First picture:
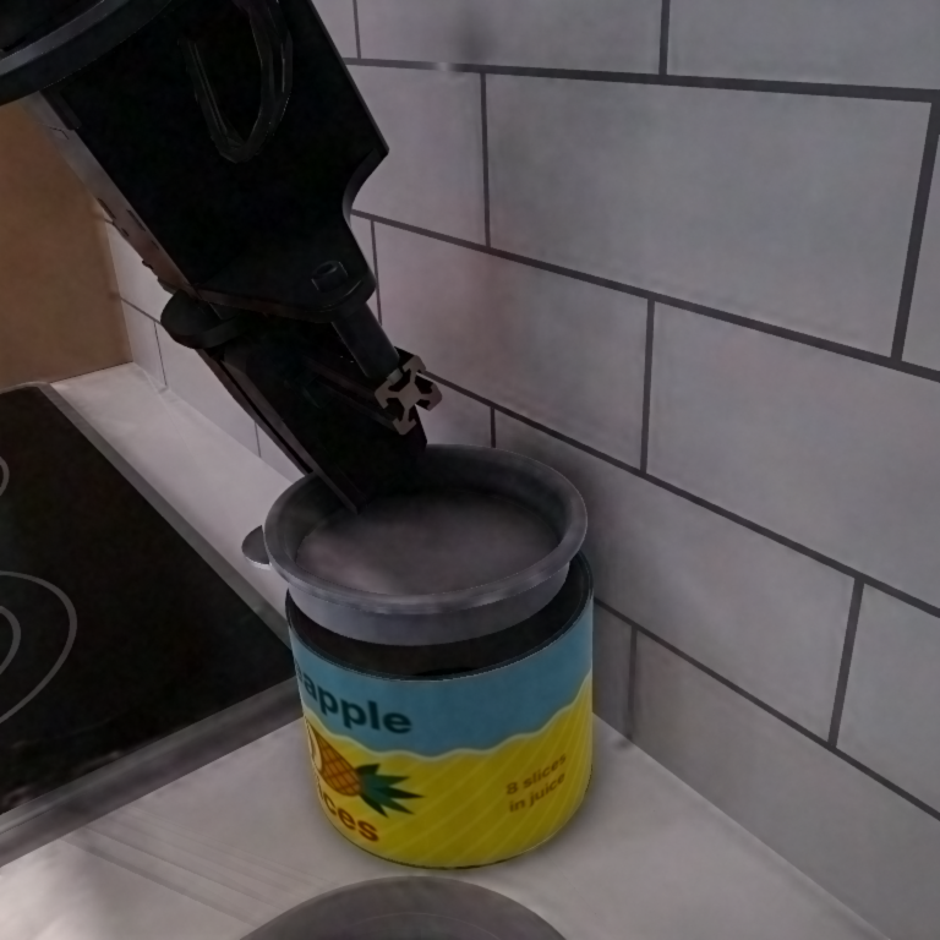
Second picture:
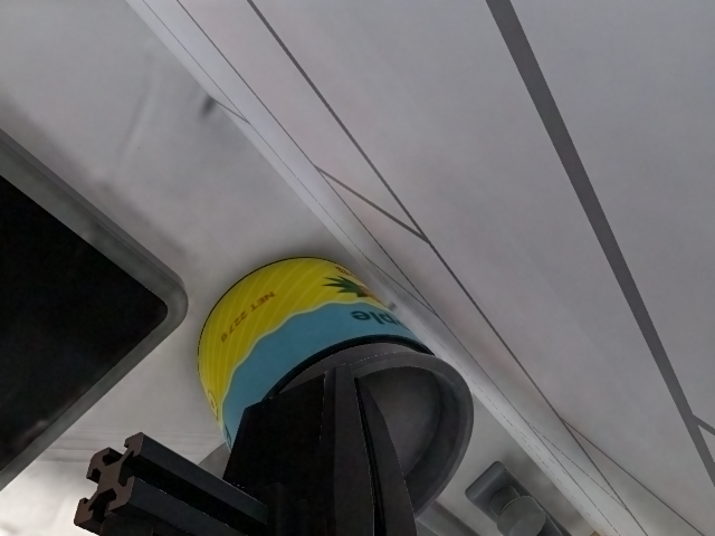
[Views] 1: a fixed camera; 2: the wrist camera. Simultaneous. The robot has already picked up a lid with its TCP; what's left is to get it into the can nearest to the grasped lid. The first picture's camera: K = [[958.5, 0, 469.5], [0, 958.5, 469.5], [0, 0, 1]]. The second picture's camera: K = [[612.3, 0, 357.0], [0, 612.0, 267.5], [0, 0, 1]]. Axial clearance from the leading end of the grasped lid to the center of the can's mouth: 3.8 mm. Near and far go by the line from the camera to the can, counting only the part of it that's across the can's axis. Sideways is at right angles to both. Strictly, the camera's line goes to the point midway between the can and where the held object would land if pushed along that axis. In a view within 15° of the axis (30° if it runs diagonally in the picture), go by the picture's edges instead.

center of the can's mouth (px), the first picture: [439, 582]
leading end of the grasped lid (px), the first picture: [428, 561]
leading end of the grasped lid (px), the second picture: [349, 436]
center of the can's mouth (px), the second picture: [350, 432]
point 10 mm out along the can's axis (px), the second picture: [366, 456]
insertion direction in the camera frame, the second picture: [-0.44, -0.43, 0.79]
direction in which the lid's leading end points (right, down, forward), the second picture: [-0.46, -0.42, 0.79]
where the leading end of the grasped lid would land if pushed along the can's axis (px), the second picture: [344, 427]
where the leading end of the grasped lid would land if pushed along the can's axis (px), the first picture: [429, 575]
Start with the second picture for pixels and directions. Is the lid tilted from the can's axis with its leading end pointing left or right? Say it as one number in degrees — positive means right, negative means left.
-1
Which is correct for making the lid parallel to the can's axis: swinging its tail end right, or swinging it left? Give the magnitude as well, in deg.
left, 1°
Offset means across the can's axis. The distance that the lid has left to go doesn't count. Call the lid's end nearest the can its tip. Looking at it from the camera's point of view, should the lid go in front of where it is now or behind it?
behind
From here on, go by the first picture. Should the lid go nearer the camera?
Yes
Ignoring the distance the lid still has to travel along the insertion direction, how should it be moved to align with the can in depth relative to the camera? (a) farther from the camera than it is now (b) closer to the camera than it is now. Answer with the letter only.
b
